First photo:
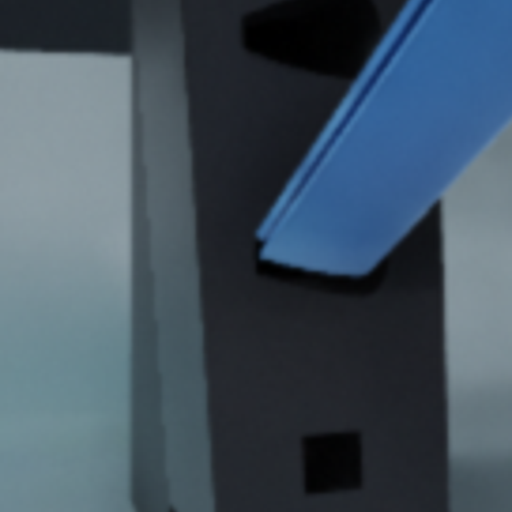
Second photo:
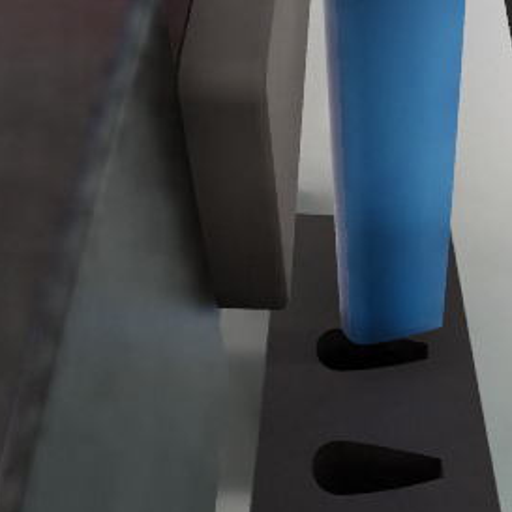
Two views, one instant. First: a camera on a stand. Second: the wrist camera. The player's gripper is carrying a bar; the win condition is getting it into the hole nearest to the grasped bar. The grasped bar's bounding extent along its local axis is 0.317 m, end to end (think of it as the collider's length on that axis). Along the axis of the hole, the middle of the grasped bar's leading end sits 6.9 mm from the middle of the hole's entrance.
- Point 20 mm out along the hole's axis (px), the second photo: [380, 232]
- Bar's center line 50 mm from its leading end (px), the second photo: [393, 62]
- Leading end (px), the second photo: [391, 319]

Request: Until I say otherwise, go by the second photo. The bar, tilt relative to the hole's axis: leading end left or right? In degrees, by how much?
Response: Right, 2.2°

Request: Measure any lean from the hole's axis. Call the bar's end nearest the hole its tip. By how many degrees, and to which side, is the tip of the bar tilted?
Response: 2.2° to the right
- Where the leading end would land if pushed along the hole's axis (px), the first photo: [303, 240]

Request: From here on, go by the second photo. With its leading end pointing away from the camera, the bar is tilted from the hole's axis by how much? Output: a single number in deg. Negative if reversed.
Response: 22.1

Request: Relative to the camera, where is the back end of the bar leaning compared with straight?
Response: Toward the camera
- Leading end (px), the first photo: [318, 242]
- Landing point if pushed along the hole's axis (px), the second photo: [388, 358]
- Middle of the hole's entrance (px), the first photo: [323, 254]
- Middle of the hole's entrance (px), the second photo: [372, 350]

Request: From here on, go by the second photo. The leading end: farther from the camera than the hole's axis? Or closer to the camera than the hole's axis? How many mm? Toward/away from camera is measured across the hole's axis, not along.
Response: Closer, 2 mm

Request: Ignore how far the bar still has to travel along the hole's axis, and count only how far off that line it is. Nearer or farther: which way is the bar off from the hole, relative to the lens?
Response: Nearer
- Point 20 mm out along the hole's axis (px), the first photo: [373, 265]

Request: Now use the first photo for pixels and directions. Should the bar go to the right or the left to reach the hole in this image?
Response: The right

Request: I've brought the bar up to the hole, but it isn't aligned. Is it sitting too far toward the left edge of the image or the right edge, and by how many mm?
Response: The left edge, 2 mm
